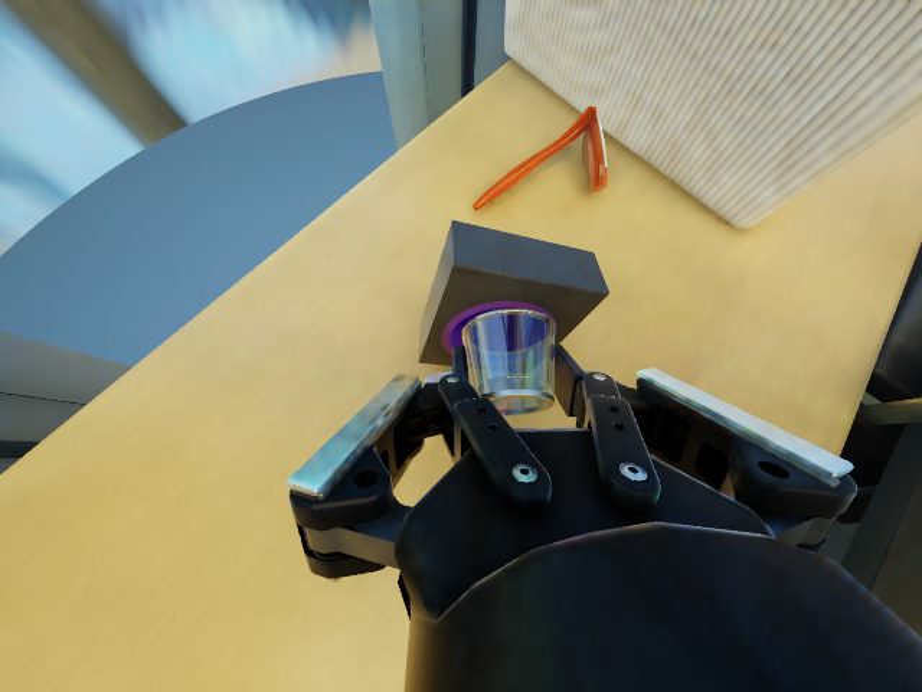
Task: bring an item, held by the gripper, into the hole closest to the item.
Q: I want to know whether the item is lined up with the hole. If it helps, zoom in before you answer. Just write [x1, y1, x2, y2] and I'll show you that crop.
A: [400, 220, 620, 440]
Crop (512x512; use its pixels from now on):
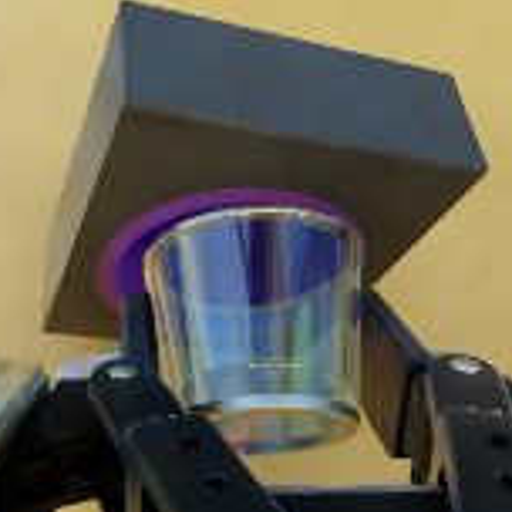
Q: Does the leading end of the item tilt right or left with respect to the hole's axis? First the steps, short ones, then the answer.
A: Leading end at [250, 262]
30 mm back along its center line: [260, 387]
If it were straight, that would be at [267, 381]
The difference has a component of 8.3 px left
At about 4.82 px/mm, that's 8.3 / 4.82 = 1.7 mm
Its back end leans asin(1.7 / 30) = 3° that way, so its leading end points right
Answer: Right
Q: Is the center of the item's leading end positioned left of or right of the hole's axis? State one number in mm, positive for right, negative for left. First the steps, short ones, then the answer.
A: Leading end at [250, 262], hole at [228, 275]
Gap along the axis ≈ 3.0 mm
Pushed straight in, it lands at [249, 251]
Its miss has a component of 23.1 px right
Scale that way ≈ 4.26 px/mm
Offset = 23.1 / 4.26 = 5.4 mm
Answer: 5.4
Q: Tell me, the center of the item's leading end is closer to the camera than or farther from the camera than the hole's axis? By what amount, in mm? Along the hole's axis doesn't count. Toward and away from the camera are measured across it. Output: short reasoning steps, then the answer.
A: Leading end at [250, 262], hole at [228, 275]
Gap along the axis ≈ 3.0 mm
Pushed straight in, it lands at [249, 251]
Its miss has a component of 20.4 px closer to the camera
Scale that way ≈ 2.35 px/mm
Offset = 20.4 / 2.35 = 8.7 mm
Answer: 8.7 mm closer
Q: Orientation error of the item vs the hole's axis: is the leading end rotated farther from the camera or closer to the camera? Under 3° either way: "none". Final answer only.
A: Closer
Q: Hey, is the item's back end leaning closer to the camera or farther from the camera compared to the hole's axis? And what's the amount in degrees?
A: 6° farther
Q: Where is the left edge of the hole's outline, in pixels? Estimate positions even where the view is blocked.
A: [118, 290]
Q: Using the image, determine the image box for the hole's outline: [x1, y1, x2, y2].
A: [115, 203, 344, 330]
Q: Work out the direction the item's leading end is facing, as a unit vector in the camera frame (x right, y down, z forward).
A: [0.00, -0.90, 0.43]
